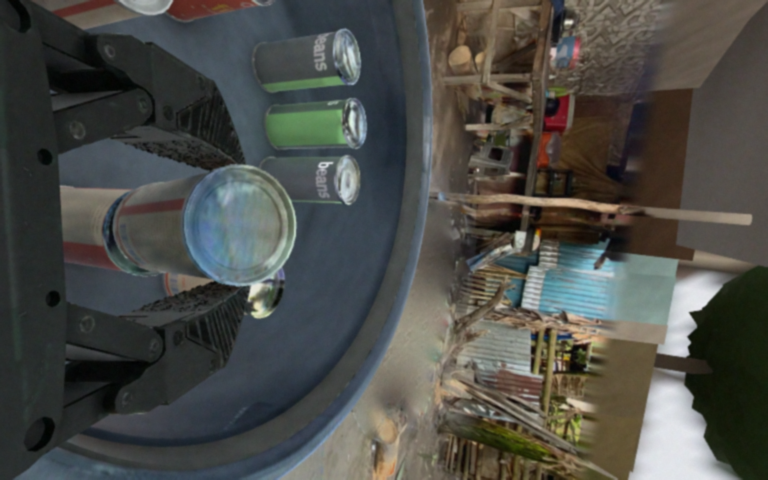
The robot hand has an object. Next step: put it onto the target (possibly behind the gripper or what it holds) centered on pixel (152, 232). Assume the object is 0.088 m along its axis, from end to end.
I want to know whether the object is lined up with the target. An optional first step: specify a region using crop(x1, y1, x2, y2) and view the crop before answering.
crop(40, 20, 370, 350)
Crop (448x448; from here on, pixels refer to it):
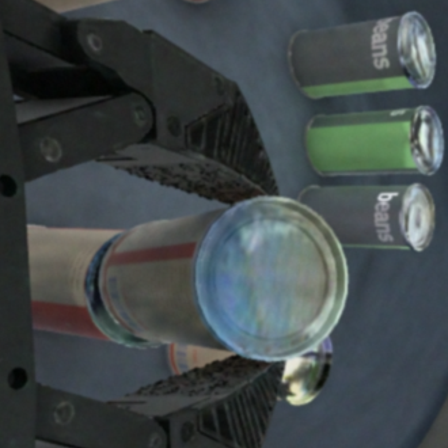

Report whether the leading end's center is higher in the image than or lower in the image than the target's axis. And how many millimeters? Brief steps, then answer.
Leading end at x=170, y=281, target at x=152, y=288
Gap along the axis ≈ 9.9 mm
Pushed straight on, it lands at x=154, y=280
Its miss has a component of 8.0 px toward the top of the picture
Scale that way ≈ 2.35 px/mm
Offset = 8.0 / 2.35 = 3.4 mm
So: 3.4 mm higher

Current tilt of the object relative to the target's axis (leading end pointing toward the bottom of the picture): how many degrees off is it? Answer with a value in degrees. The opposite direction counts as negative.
2

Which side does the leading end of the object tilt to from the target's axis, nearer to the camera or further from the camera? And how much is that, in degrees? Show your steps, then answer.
If it were straight, the object would be seen about 37° from end-on
It's seen about 20° from end-on
Its tail end leans 37 - 20 = 17° nearer to the camera, so its leading end points further from the camera
So: 17 deg further
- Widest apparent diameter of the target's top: 121 px
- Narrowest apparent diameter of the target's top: 113 px
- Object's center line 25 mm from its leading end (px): x=195, y=281
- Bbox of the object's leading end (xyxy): [98, 220, 230, 342]
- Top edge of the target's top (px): x=159, y=228
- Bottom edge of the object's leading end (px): x=164, y=343
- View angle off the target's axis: 36 deg
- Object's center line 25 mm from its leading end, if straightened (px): x=213, y=285
